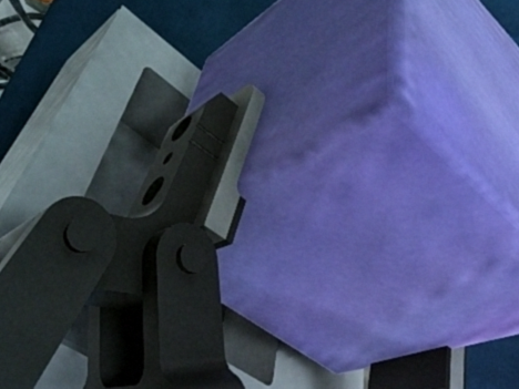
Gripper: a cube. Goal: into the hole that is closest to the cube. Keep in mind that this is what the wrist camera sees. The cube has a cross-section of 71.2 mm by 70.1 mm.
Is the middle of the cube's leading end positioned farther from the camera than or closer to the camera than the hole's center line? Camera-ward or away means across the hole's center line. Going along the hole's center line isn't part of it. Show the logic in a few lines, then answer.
Leading end at (265, 206), hole at (204, 215)
Gap along the axis ≈ 14.6 mm
Pushed straight in, it lands at (232, 223)
Its miss has a component of 21.3 px farther from the camera
Scale that way ≈ 2.27 px/mm
Offset = 21.3 / 2.27 = 9.4 mm
Answer: Farther
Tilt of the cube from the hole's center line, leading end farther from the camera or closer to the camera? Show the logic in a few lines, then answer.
Leading end at (265, 206)
50 mm back along its center line: (409, 132)
If it were straight, that would be at (413, 132)
The difference has a component of 2.7 px closer to the camera
At about 1.59 px/mm, that's 2.7 / 1.59 = 1.7 mm
Its rear end leans asin(1.7 / 50) = 2° that way, so its leading end points farther from the camera
Answer: Farther
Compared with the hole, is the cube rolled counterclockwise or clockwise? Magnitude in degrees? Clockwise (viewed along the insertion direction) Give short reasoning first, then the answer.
Across its leading end, its midline runs from (173, 137) to (344, 264)
Matched to the hole, that would run from (173, 138) to (344, 263)
So it's rolled about 1° clockwise
Answer: 1° clockwise
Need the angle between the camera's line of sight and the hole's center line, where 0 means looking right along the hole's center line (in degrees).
46
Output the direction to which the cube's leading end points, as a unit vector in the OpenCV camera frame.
[-0.67, 0.44, 0.60]
